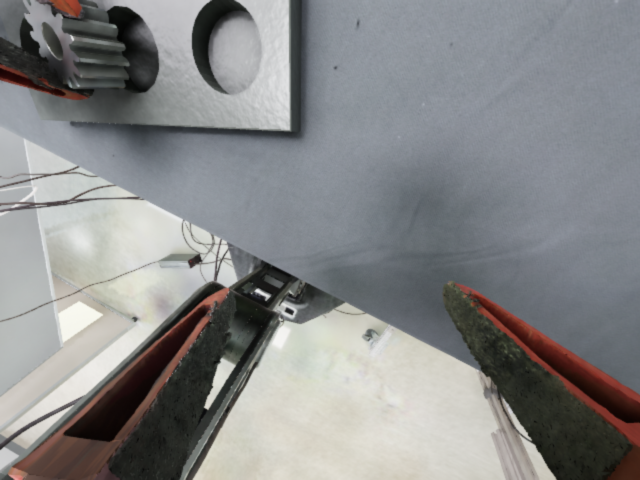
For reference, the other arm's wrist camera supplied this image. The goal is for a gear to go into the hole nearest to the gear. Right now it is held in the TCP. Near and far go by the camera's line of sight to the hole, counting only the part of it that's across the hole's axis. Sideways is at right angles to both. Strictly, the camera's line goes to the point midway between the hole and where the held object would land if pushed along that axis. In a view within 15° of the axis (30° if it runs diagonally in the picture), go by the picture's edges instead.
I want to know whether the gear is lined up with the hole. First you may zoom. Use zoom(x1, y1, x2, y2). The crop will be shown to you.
zoom(30, 0, 190, 160)
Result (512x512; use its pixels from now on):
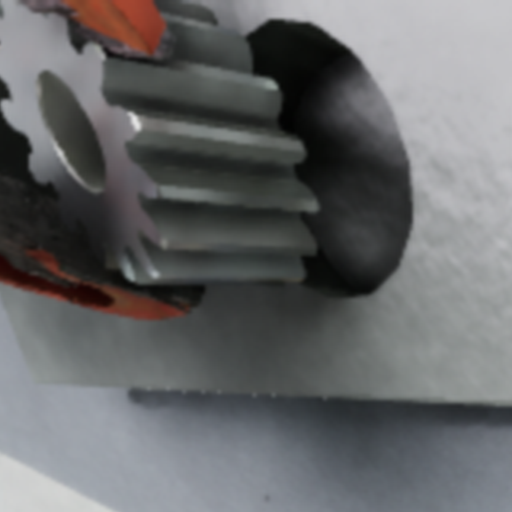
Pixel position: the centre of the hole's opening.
[315, 167]
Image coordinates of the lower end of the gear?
[241, 156]
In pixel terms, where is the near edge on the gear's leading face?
[315, 184]
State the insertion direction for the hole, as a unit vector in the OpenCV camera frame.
[0.24, -0.39, 0.89]
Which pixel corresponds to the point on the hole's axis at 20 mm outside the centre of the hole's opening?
[206, 131]
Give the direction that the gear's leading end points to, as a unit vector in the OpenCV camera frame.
[0.45, -0.46, 0.77]
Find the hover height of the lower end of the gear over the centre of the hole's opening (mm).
7.2 mm
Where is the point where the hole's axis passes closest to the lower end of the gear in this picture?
[279, 155]
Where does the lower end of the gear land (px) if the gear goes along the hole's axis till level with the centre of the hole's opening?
[278, 167]
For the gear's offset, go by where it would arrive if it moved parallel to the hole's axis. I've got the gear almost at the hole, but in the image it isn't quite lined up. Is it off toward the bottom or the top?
bottom
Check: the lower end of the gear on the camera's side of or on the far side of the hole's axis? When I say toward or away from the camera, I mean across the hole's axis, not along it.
far side
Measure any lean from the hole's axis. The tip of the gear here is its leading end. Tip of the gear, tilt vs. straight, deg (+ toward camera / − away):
10.5°
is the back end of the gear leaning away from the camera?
yes
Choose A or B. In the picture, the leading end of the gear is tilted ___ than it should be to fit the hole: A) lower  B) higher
B
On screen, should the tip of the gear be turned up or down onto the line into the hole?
down
